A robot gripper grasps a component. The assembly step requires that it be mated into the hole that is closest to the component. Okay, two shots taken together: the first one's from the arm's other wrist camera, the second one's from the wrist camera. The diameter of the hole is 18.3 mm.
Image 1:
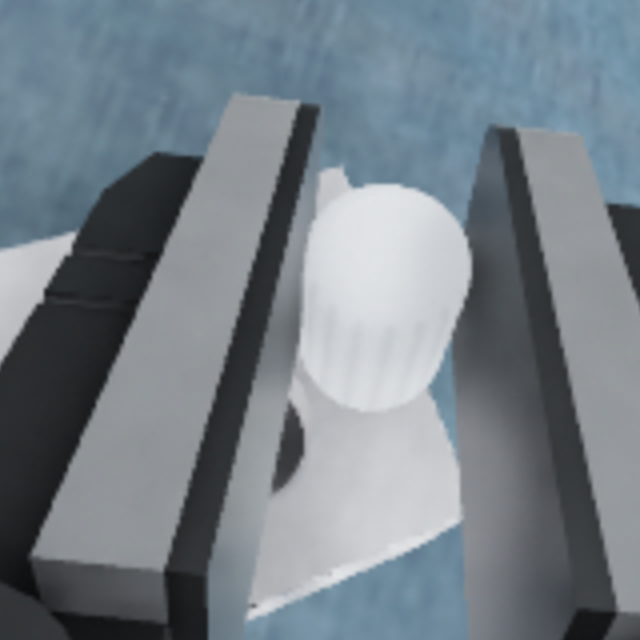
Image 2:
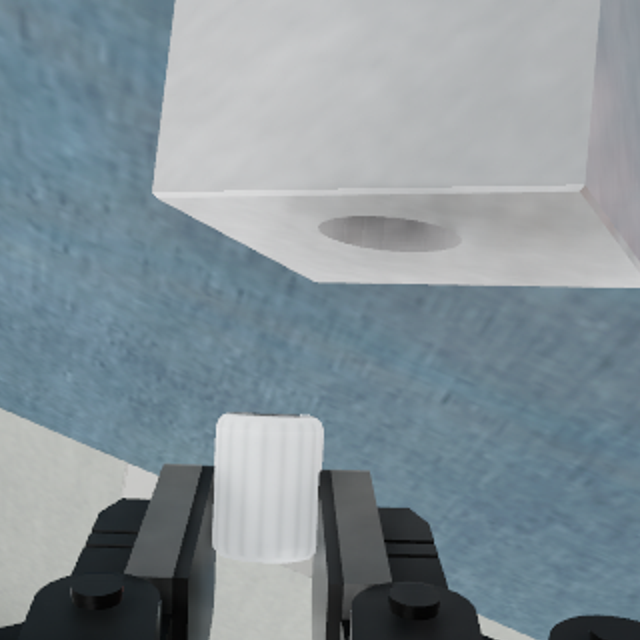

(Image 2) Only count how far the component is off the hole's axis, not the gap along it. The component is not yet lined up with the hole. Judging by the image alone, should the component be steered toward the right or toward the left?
Toward the right
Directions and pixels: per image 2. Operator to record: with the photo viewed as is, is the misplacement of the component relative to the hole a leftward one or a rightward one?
Leftward
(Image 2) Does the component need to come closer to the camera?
Yes.
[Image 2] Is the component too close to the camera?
No.
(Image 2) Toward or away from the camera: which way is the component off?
Away from the camera
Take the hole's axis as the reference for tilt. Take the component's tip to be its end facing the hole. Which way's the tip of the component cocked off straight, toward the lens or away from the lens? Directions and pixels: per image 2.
Toward
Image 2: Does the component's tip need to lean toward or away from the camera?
It needs to lean away from the camera.
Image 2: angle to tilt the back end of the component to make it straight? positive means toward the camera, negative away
+6°
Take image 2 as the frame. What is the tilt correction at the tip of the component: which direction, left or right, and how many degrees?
Right, 4°
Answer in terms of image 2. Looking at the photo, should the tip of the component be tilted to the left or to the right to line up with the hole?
To the right.
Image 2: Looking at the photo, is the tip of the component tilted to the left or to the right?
To the left.
